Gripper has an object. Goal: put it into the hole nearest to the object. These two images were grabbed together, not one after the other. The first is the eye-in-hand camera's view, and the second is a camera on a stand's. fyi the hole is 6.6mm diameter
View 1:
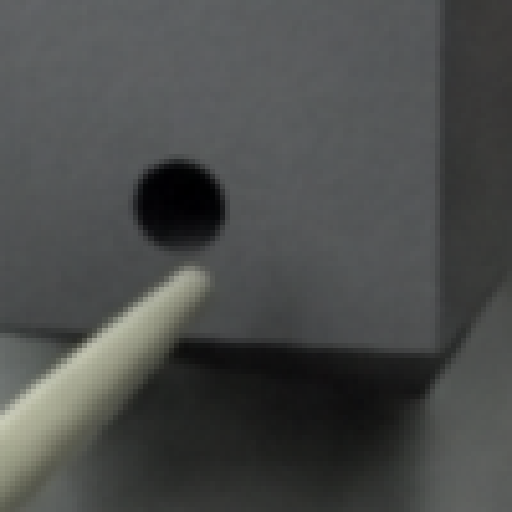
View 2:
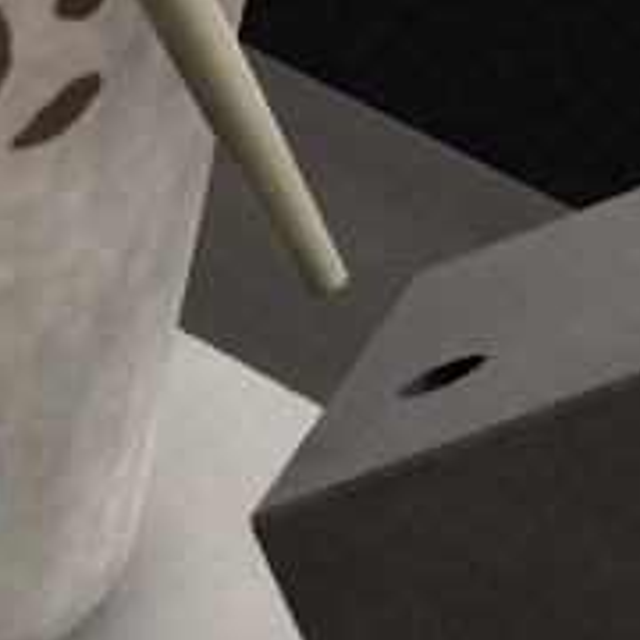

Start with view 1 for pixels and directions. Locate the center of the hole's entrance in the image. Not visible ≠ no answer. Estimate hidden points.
(179, 206)
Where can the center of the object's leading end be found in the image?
(196, 286)
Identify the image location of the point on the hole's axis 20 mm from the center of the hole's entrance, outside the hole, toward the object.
(100, 273)
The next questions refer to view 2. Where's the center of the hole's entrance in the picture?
(440, 376)
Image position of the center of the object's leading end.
(331, 291)
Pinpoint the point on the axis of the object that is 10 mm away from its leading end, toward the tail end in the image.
(260, 155)
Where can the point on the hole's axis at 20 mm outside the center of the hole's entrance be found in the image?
(318, 101)
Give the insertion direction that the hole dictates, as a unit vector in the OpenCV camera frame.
[0.40, 0.91, 0.15]
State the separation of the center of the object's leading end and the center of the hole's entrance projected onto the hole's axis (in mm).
8.6
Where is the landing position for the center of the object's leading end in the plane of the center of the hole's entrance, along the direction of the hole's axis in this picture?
(384, 409)
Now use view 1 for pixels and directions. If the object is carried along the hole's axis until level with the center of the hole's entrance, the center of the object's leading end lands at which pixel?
(227, 257)
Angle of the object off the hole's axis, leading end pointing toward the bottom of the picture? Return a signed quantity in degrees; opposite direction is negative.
-5
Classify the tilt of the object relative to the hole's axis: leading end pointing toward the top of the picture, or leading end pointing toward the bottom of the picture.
up
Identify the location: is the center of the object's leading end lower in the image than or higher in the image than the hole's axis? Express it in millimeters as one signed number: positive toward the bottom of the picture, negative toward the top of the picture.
3.3
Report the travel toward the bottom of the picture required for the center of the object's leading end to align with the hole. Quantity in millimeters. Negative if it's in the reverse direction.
-3.3
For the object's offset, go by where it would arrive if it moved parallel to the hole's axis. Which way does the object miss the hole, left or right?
right
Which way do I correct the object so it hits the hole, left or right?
left
